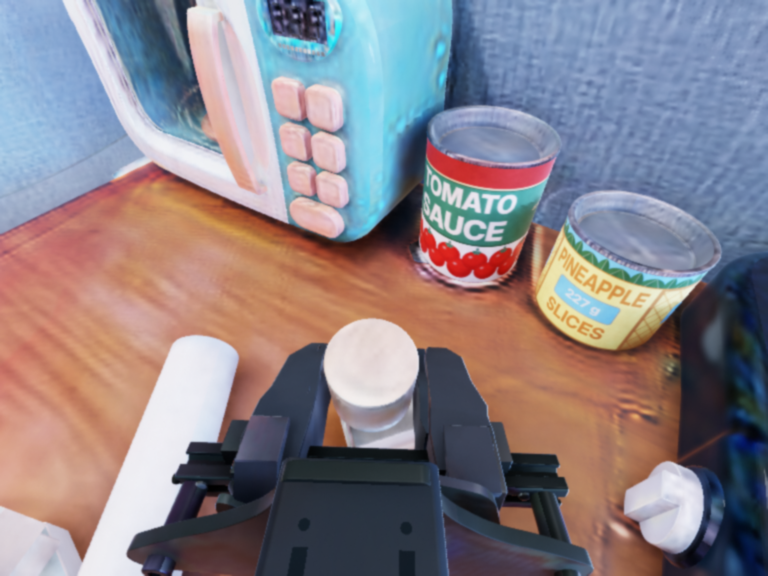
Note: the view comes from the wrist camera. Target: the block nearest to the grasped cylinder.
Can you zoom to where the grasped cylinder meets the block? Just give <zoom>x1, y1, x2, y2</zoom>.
<zoom>280, 260, 500, 480</zoom>
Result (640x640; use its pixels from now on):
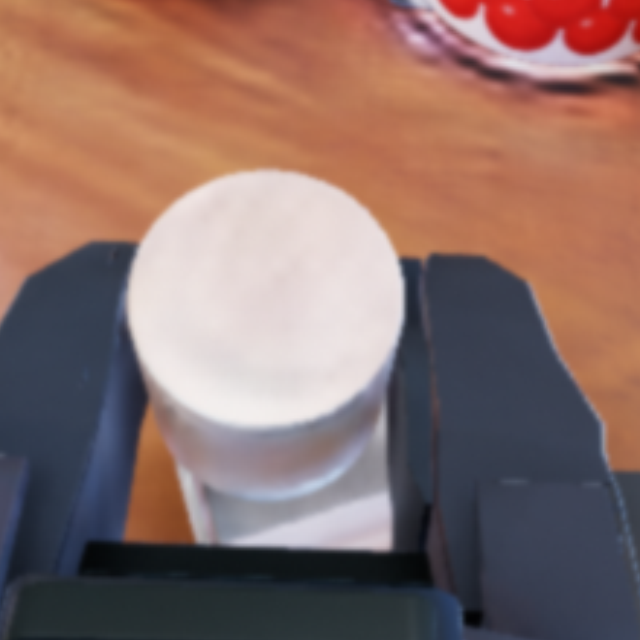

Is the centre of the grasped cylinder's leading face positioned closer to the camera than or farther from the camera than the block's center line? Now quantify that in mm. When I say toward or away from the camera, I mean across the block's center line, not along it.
Closer, 0.6 mm

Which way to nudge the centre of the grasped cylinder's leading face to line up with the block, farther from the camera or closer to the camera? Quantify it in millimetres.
Farther, 0.6 mm

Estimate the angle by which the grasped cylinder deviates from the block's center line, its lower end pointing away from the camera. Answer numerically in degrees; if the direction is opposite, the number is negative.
9

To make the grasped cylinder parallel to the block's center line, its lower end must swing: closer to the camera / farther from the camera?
Closer

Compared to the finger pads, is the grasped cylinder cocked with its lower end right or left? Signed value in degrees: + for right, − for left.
0

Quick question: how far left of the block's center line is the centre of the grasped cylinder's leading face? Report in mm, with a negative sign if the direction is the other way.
4.4

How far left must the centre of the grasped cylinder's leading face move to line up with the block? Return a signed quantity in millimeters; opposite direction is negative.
-4.4
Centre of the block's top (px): (300, 405)
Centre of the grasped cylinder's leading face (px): (267, 382)
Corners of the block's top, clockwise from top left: (160, 343), (370, 285), (452, 472), (217, 549)
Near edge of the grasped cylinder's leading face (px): (263, 502)
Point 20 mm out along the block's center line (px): (304, 328)
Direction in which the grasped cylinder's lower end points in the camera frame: [-0.02, 0.56, 0.83]
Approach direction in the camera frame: [-0.02, 0.68, 0.73]
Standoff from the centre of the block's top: 7.3 mm
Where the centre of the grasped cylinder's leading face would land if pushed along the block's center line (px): (267, 409)
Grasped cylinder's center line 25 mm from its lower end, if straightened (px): (267, 275)
